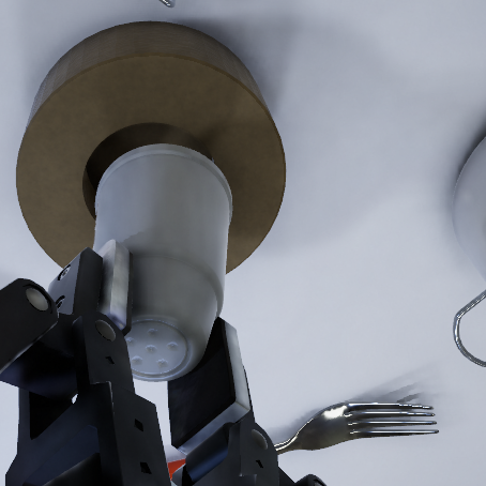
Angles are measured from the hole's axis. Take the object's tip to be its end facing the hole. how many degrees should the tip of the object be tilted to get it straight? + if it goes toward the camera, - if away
-5°

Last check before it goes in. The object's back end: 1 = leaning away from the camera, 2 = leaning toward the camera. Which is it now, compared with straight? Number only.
1

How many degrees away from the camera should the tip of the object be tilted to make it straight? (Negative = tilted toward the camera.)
5°

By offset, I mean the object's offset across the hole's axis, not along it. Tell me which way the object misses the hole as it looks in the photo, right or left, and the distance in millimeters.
Right, 4.2 millimeters

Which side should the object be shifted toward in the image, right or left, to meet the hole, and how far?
Left, 4.2 mm

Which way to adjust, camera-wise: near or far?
Far.

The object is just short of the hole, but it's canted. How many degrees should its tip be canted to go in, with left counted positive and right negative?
+6°

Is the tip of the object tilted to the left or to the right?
The tip is tilted to the right.
